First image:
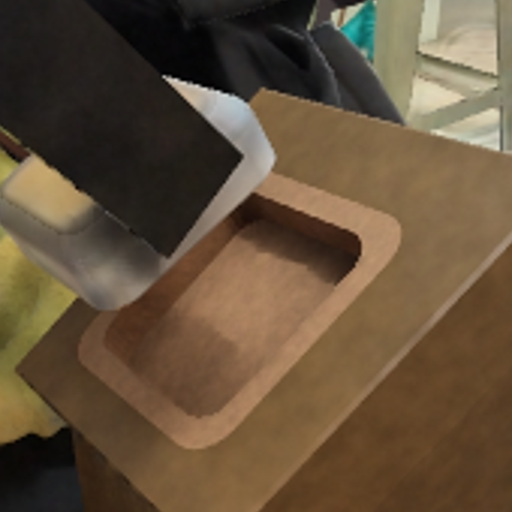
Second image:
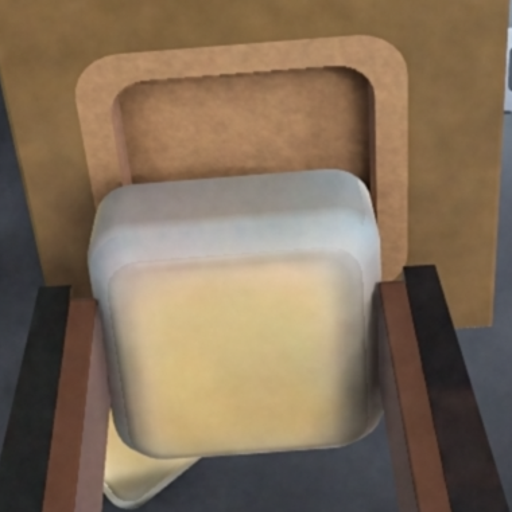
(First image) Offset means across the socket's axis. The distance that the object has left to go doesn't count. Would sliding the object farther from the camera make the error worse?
Yes
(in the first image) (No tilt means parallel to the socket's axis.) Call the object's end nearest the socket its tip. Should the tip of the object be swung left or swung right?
It should be swung right.
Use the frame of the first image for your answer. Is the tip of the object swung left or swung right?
It's swung left.
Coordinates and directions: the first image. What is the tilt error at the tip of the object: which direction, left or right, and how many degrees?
Left, 7°
